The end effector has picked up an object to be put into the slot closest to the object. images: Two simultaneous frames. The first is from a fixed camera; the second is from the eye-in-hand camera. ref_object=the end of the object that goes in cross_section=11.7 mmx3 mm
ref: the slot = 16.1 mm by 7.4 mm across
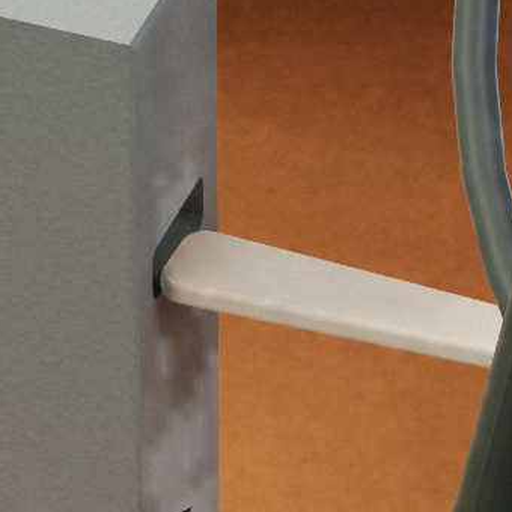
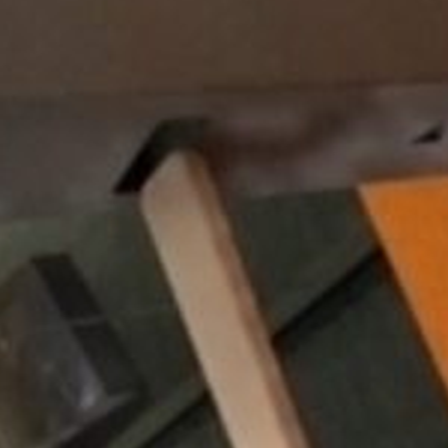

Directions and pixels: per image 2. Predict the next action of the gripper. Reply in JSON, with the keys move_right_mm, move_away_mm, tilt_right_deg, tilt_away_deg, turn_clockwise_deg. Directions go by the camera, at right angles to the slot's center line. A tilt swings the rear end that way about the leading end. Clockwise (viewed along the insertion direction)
{"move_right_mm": -0.1, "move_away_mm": -2.8, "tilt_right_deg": 1, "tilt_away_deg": 0, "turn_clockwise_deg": -3}
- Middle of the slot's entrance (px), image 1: [178, 238]
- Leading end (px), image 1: [172, 261]
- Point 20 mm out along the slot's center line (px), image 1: [342, 276]
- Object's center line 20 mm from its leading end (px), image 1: [335, 299]
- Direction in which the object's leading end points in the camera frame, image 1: [-0.91, -0.22, 0.36]
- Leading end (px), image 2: [165, 167]
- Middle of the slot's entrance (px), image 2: [160, 156]
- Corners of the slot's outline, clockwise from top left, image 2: [160, 119], [215, 116], [160, 190], [108, 195]
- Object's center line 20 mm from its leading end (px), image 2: [221, 317]
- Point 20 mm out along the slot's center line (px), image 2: [221, 307]
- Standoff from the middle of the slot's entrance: 0.0001 m
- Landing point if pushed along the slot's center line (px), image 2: [165, 166]
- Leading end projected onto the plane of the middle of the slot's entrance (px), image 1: [171, 261]
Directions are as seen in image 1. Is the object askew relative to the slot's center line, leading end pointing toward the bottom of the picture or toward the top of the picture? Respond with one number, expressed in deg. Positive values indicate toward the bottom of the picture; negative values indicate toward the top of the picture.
0
